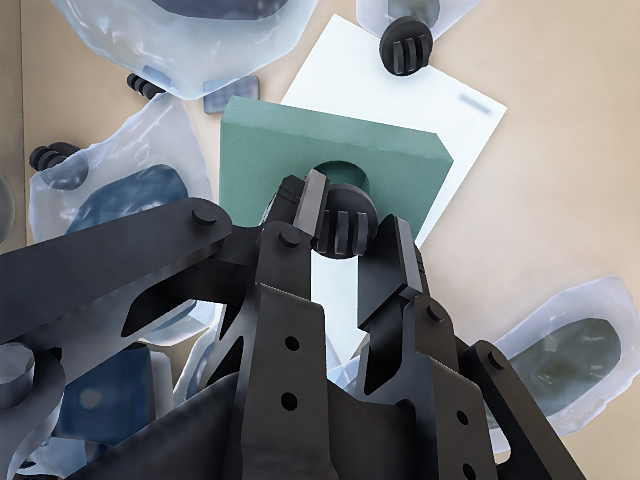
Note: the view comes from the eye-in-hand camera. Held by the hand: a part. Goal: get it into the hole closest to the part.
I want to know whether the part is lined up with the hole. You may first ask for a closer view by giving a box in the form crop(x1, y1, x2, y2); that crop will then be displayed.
crop(240, 130, 400, 290)
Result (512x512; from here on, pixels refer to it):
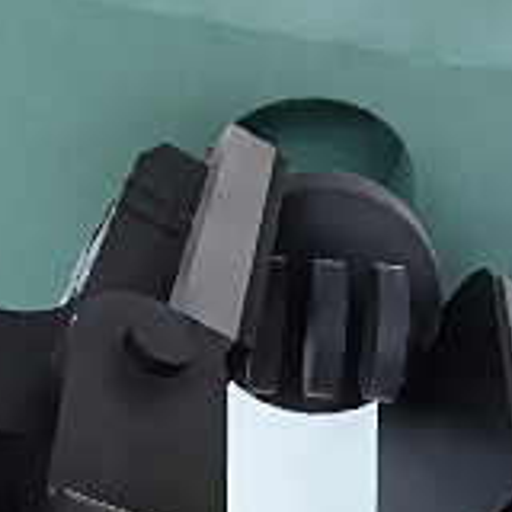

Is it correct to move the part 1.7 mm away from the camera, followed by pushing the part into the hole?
No. That move goes the wrong way. Tilt the part's tail end 15.4 degrees away from the camera, pivoting on its leading end. Move the part 1.7 mm towards the camera. Then guide it straight in.
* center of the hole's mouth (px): (305, 197)
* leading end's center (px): (316, 280)
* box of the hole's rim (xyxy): [194, 97, 416, 285]
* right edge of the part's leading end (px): (433, 265)
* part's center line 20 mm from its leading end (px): (327, 354)
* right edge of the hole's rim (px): (417, 183)
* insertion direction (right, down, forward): [-0.03, -0.65, 0.76]
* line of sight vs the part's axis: 22.2 degrees
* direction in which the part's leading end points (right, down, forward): [-0.01, -0.43, 0.90]
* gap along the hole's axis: 14.8 mm
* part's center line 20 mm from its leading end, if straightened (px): (331, 398)
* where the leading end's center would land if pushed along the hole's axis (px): (308, 208)
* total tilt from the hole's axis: 15.4 degrees
